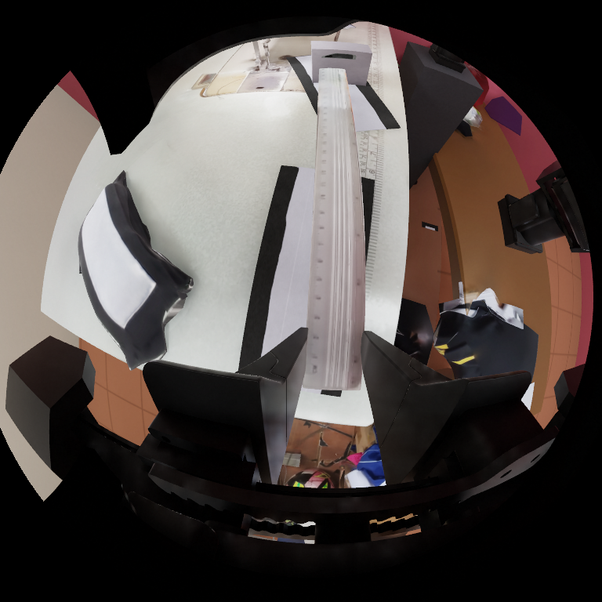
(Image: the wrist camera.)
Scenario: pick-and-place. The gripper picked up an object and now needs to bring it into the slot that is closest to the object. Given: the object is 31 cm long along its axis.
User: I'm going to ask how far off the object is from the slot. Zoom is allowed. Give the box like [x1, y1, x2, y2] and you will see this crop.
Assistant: [280, 20, 380, 120]
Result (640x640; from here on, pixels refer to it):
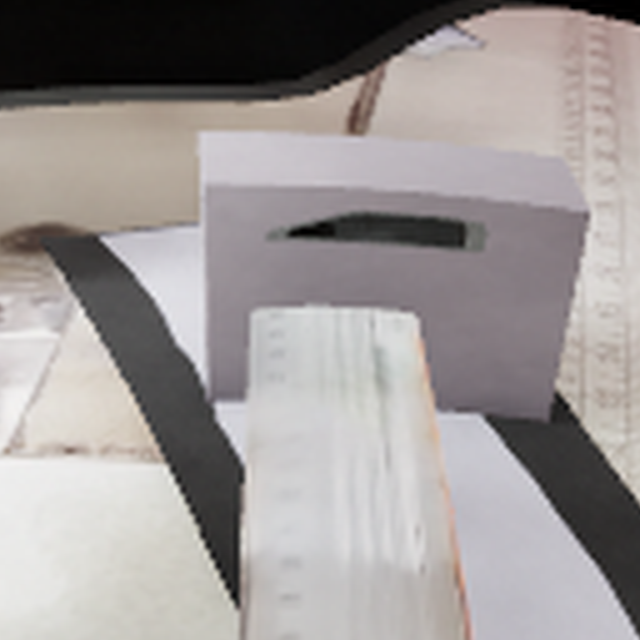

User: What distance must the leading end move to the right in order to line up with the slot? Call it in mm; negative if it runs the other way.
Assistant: +11.2

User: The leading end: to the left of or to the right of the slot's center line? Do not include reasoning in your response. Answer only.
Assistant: Left

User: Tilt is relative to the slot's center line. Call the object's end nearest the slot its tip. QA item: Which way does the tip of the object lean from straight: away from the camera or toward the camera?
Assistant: The tip leans 6.7° away from the camera.

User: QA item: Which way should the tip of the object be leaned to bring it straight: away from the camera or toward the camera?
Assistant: The tip should be leaned 6.7° toward the camera.

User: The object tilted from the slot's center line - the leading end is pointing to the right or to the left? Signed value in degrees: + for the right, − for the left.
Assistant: +1.3

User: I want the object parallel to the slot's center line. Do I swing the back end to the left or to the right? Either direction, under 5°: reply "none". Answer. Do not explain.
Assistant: none

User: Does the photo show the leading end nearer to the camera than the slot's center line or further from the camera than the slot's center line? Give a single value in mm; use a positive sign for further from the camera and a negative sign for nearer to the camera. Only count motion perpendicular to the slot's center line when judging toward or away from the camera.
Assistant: +3.1
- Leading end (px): (333, 311)
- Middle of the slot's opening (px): (377, 228)
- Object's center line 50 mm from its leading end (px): (342, 417)
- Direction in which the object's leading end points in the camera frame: [0.06, -0.99, 0.15]

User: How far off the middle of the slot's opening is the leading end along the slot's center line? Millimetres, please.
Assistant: Hard to tell from this far: probably 26 to 60 mm. A closer look would help.
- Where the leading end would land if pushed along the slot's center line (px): (322, 246)
